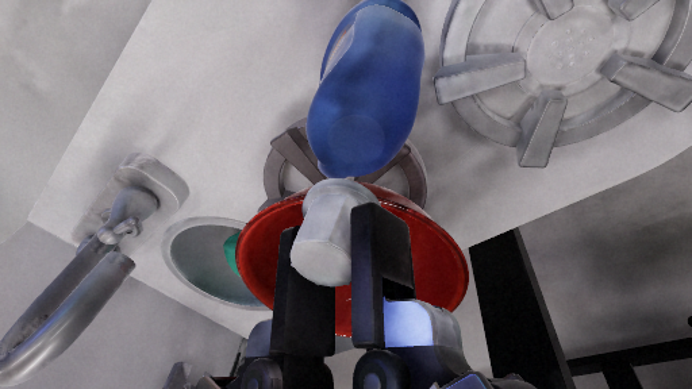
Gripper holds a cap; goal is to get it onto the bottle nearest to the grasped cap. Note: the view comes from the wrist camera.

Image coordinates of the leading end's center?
(343, 210)
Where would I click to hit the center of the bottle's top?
(355, 142)
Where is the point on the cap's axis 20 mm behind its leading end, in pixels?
(326, 255)
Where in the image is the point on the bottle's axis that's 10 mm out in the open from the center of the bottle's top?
(352, 156)
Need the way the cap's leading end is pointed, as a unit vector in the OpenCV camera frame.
[0.25, -0.60, 0.76]
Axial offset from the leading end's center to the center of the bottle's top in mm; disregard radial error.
33.5 mm
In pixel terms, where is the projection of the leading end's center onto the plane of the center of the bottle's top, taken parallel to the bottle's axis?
(354, 153)
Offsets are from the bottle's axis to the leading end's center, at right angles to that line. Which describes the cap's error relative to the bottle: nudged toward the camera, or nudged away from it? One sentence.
It's nudged away from the camera.
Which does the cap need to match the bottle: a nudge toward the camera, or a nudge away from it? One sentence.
It needs a nudge toward the camera.
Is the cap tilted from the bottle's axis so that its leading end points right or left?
Right
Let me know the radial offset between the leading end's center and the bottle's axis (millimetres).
5.1 mm
